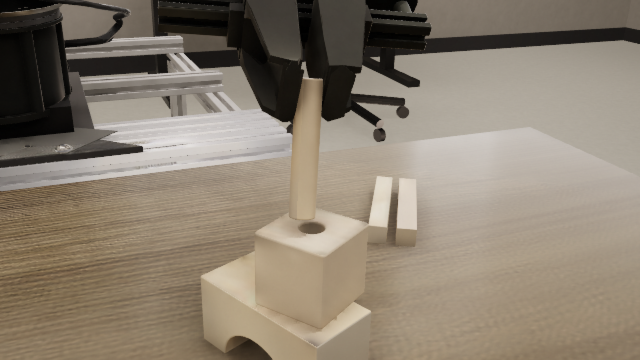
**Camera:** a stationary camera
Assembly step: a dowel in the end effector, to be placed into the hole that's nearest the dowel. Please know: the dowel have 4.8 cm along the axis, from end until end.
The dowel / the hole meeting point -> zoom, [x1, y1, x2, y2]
[210, 110, 400, 300]
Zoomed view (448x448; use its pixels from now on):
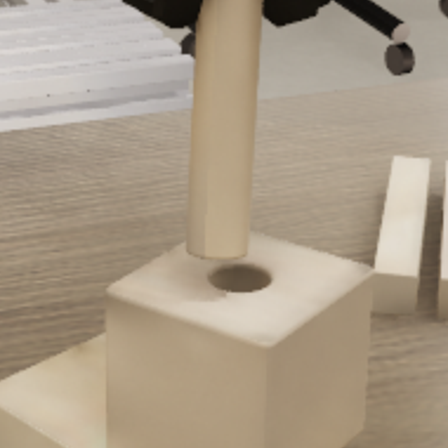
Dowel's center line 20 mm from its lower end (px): (224, 118)
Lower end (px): (216, 253)
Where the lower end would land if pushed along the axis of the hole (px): (216, 287)
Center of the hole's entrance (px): (239, 276)
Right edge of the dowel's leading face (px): (248, 255)
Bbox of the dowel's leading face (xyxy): [184, 246, 248, 261]
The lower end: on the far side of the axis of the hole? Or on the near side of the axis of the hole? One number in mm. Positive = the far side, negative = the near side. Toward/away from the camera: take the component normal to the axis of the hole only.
-3.6
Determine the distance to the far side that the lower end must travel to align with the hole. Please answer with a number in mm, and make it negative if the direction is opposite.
3.6
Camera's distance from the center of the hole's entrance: 22.6 cm
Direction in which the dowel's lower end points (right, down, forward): [-0.06, 0.98, 0.17]
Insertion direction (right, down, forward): [-0.02, 0.92, 0.39]
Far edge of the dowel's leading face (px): (216, 246)
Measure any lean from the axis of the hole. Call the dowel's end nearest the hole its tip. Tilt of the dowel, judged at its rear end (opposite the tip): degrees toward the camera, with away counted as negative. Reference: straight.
-13°
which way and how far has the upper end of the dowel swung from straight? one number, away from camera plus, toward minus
+13°
